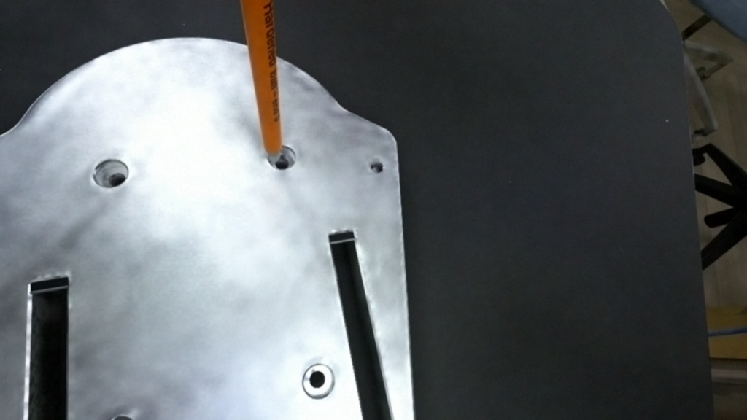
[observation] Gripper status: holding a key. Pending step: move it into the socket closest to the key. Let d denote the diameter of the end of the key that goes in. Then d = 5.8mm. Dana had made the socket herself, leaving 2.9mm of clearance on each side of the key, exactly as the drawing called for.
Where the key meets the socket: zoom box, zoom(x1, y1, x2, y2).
zoom(220, 100, 320, 200)
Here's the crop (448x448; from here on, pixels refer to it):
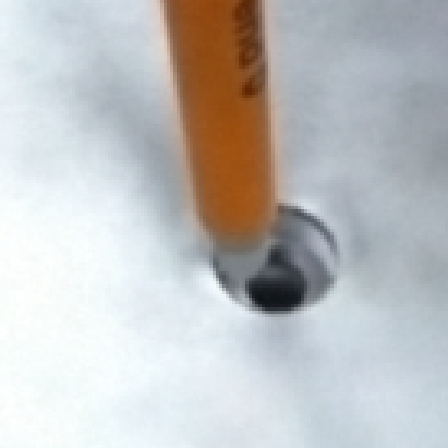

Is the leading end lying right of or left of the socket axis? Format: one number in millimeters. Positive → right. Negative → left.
-3.4

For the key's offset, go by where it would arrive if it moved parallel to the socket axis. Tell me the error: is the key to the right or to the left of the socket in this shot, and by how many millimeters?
To the left, 3.4 millimeters

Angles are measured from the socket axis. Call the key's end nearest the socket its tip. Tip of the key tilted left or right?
Right

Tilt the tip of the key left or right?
Left

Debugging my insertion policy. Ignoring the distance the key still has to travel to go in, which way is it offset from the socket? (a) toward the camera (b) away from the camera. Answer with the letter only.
a
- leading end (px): (242, 262)
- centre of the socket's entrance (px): (276, 258)
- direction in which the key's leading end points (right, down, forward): [-0.19, 0.35, 0.92]
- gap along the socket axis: 5.4 mm
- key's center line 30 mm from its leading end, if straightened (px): (235, 102)
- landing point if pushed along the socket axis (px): (243, 286)
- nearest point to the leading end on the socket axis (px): (276, 234)
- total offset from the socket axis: 4.7 mm
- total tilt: 2 degrees
